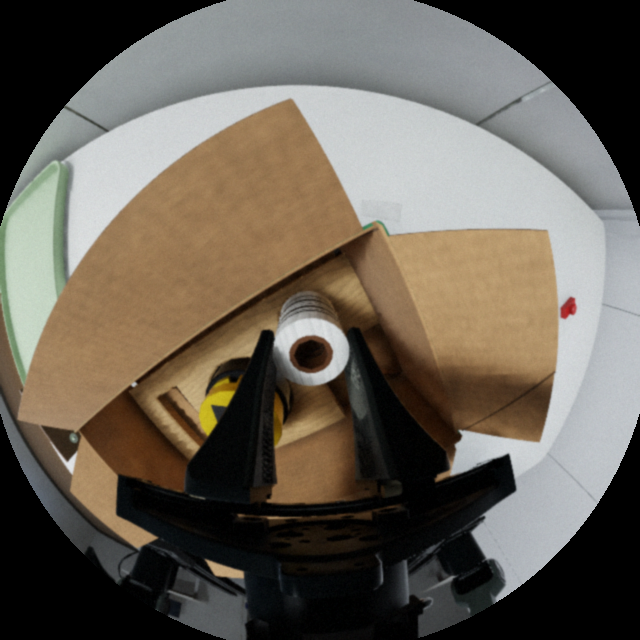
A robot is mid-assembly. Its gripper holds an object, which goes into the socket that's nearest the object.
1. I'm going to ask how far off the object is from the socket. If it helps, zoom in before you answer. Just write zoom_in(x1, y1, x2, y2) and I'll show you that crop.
zoom_in(230, 250, 360, 380)
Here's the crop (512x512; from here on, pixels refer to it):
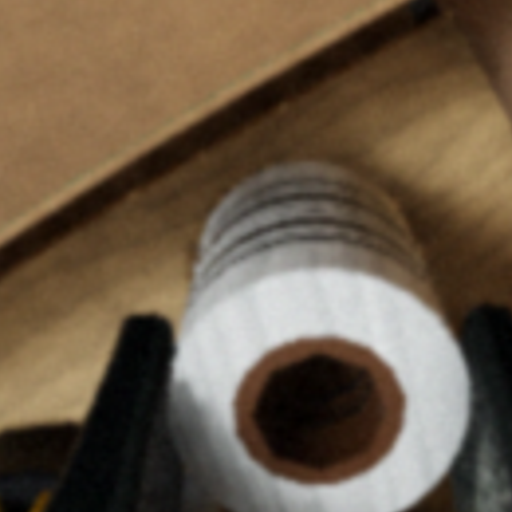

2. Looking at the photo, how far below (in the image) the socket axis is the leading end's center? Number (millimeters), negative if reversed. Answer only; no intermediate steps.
-4.4

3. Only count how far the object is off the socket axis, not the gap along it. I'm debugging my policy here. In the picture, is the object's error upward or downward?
Upward

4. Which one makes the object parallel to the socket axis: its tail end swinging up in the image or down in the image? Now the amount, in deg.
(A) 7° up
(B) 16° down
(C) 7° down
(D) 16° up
A
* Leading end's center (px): [306, 266]
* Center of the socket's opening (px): [304, 279]
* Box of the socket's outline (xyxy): [190, 165, 418, 386]
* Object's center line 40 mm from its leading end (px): [317, 388]
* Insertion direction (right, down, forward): [-0.08, -0.25, 0.97]
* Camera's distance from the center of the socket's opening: 15.2 cm

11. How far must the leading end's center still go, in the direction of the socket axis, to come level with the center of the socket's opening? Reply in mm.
Unclear from nearly end-on: roughly 4 to 21 mm. A side view would help.
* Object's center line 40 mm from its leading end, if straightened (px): [318, 350]
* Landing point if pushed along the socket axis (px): [305, 253]
